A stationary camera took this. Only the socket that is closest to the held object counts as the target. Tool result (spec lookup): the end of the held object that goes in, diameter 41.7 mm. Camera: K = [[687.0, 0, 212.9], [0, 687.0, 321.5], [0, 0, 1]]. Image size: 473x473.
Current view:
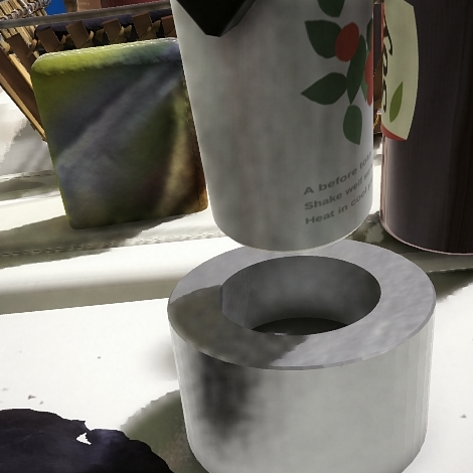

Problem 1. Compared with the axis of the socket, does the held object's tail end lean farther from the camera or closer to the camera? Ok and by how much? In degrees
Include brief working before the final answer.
If it were straight, the held object would be seen about 68° from end-on
It's seen about 55° from end-on
Its tail end leans 68 - 55 = 13° closer to the camera, so its lower end points farther from the camera
Answer: Closer, 13°
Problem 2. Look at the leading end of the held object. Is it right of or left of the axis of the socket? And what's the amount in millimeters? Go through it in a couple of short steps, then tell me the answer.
Lower end at [291, 207], socket at [297, 291]
Gap along the axis ≈ 25.1 mm
Pushed straight in, it lands at [295, 291]
Its miss has a component of 1.7 px left
Scale that way ≈ 3.59 px/mm
Offset = 1.7 / 3.59 = 0.5 mm
Answer: Left, 0.5 mm
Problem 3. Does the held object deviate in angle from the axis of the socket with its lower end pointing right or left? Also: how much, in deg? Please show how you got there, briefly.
Lower end at [291, 207]
30 mm back along its center line: [282, 100]
If it were straight, that would be at [285, 90]
The difference has a component of 3.8 px left
At about 4.27 px/mm, that's 3.8 / 4.27 = 0.9 mm
Its tail end leans asin(0.9 / 30) = 2° that way, so its lower end points right
Answer: Right, 2°
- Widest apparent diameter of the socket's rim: 164 px
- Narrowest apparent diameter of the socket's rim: 79 px
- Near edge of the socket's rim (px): [299, 335]
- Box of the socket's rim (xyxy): [217, 255, 380, 335]
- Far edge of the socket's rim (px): [295, 255]
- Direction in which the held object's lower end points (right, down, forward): [0.15, 0.71, 0.68]
